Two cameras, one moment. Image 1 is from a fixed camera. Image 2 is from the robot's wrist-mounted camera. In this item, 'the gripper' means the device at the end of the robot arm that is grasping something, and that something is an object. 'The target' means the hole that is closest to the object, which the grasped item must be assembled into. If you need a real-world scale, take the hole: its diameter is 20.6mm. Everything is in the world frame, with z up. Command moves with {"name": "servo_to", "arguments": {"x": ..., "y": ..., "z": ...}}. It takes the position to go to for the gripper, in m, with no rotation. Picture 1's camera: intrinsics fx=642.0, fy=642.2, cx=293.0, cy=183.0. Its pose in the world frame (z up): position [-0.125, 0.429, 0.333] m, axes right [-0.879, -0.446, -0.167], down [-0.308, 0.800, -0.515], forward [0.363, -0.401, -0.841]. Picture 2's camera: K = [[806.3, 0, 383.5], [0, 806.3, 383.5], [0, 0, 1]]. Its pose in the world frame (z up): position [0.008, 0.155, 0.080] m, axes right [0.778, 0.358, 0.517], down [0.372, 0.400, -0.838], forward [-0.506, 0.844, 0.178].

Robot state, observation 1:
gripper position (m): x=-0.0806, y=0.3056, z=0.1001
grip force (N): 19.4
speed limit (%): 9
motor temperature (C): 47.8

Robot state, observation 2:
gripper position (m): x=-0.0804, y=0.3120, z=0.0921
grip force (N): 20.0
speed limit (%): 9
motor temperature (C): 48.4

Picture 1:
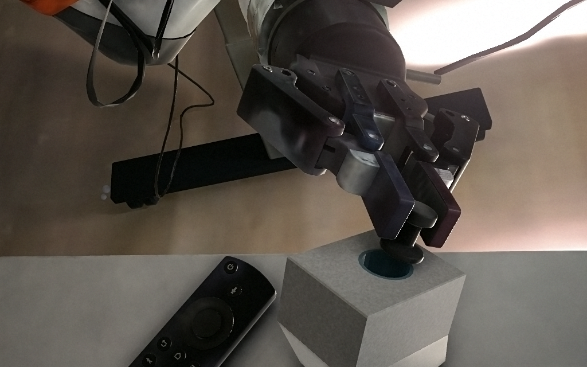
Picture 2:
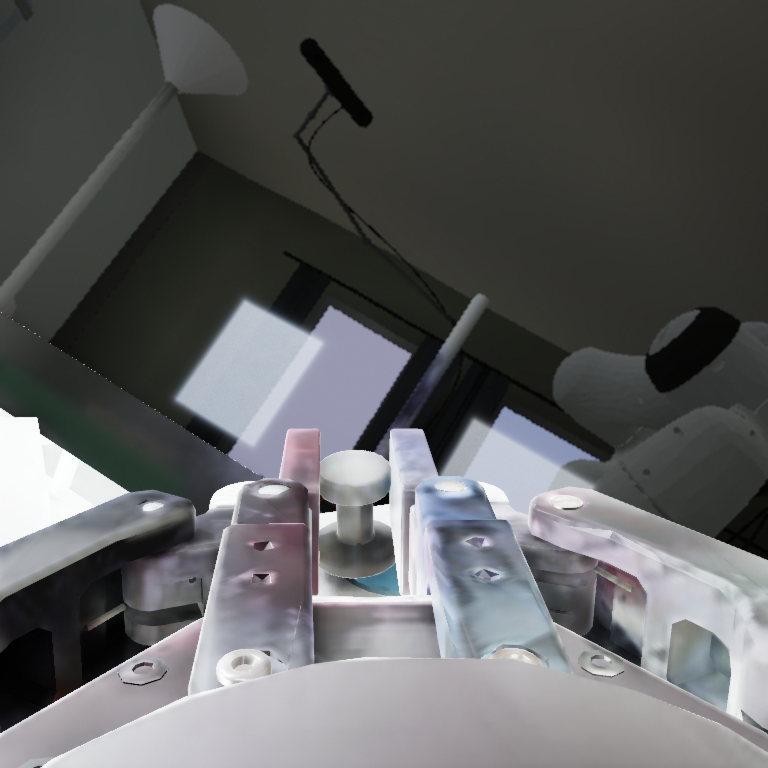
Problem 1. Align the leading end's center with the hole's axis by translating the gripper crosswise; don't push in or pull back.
{"name": "servo_to", "arguments": {"x": -0.0772, "y": 0.3177, "z": 0.0965}}

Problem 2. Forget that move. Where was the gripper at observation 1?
x=-0.0806, y=0.3056, z=0.1001

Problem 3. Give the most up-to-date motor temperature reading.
48.4 C
